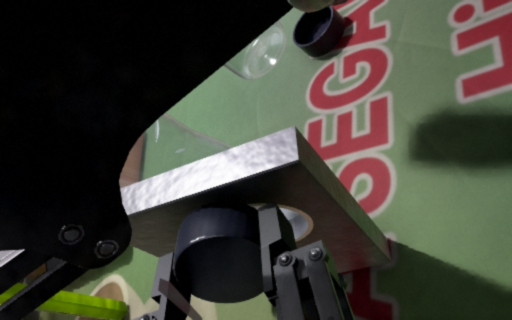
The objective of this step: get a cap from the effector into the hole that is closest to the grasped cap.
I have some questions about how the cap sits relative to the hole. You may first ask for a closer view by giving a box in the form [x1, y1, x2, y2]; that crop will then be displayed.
[60, 20, 360, 320]
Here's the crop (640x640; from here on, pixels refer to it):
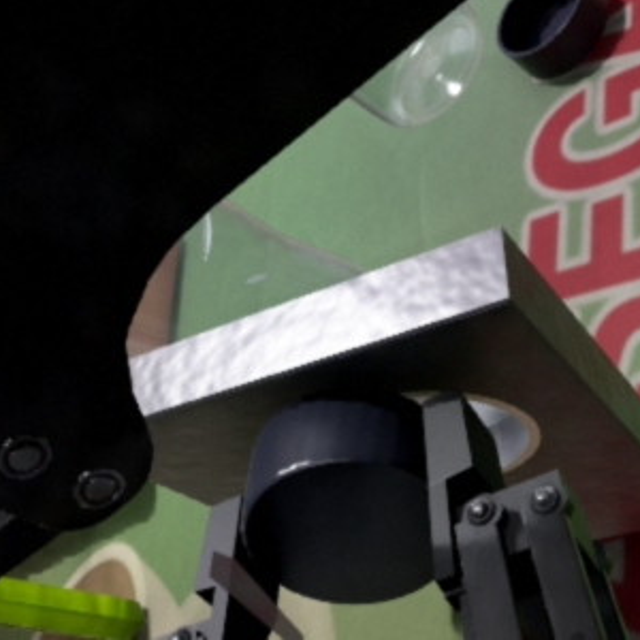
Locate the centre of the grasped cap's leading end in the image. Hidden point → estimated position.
[356, 465]
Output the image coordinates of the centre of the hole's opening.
[420, 446]
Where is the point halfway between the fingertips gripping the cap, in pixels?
[347, 481]
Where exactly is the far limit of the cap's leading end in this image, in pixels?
[359, 535]
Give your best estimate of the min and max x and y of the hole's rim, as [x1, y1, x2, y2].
[311, 397, 529, 486]
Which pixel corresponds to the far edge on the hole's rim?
[418, 486]
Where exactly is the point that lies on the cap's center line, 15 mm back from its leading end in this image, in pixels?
[353, 525]
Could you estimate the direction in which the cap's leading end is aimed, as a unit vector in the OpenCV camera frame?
[-0.02, -0.57, 0.82]
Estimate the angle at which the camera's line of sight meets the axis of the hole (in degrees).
66°
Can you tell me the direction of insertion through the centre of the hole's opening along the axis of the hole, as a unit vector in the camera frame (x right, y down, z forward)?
[-0.04, -0.84, 0.54]
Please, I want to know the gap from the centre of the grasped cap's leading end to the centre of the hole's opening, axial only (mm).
8.2 mm
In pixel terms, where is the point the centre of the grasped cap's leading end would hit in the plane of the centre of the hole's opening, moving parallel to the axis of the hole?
[356, 426]
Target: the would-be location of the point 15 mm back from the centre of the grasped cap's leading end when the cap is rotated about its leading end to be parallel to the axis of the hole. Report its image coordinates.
[356, 541]
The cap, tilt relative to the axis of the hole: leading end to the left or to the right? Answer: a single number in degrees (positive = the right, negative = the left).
+1
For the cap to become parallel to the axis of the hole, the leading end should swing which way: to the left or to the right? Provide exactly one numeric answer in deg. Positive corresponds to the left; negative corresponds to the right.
+1
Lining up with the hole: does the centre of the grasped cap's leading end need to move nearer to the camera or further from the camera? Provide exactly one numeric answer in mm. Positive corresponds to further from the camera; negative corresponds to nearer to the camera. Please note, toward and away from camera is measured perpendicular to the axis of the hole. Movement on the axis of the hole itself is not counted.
+10.5
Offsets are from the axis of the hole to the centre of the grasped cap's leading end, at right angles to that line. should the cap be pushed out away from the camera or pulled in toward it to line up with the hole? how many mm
pushed out away from the camera, 10.5 mm
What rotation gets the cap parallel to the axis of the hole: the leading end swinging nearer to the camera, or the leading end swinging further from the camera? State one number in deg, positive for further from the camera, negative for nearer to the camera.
-22
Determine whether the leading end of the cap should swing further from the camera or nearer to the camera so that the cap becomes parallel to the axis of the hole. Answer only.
nearer
